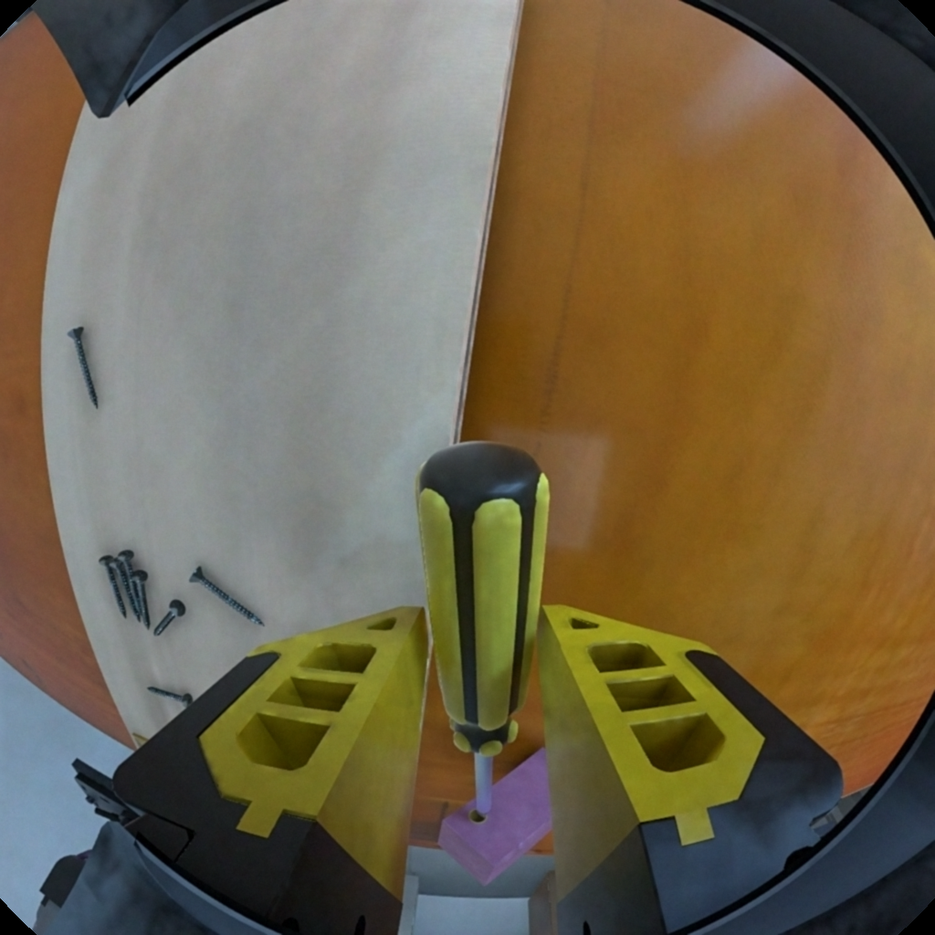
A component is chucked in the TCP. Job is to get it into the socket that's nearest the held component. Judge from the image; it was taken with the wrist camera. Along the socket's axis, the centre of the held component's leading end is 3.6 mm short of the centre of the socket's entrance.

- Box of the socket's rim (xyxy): [469, 809, 485, 822]
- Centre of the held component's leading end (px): (483, 816)
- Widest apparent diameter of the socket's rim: 16 px
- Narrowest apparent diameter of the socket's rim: 13 px
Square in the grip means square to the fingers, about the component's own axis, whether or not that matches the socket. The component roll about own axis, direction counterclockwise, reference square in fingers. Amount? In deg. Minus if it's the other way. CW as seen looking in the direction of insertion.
-31
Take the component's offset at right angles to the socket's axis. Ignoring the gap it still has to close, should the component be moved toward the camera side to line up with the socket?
No
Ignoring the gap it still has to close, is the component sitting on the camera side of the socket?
Yes
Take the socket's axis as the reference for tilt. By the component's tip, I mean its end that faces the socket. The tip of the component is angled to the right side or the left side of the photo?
It is angled to the right side.
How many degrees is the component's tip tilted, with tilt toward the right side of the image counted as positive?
5°
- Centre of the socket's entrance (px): (477, 816)
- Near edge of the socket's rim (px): (475, 822)
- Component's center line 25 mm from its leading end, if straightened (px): (493, 787)
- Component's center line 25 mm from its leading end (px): (483, 797)
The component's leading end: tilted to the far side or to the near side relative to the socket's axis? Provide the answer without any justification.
Far side
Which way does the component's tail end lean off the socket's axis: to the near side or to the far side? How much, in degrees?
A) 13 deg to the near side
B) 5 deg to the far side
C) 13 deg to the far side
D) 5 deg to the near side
A
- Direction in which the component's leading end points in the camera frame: [0.03, 0.89, 0.45]
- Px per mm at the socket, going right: 2.3
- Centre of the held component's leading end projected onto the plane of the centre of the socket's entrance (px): (482, 819)
